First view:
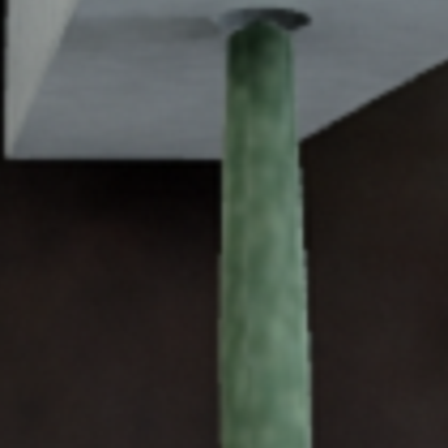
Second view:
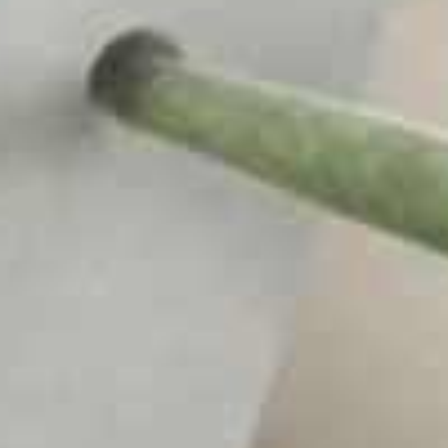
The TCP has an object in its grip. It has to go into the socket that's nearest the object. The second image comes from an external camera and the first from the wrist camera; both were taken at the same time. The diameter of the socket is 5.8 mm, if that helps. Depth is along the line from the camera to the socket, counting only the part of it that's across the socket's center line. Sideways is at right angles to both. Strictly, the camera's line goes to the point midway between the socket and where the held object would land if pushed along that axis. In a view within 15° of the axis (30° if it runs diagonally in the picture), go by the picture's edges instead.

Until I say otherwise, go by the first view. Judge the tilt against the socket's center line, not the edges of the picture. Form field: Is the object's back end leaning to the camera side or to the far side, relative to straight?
The back end leans 9° to the camera side.
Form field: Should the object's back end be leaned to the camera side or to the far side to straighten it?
The back end should be leaned 9° to the far side.
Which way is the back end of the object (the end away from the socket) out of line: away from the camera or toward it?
Toward it
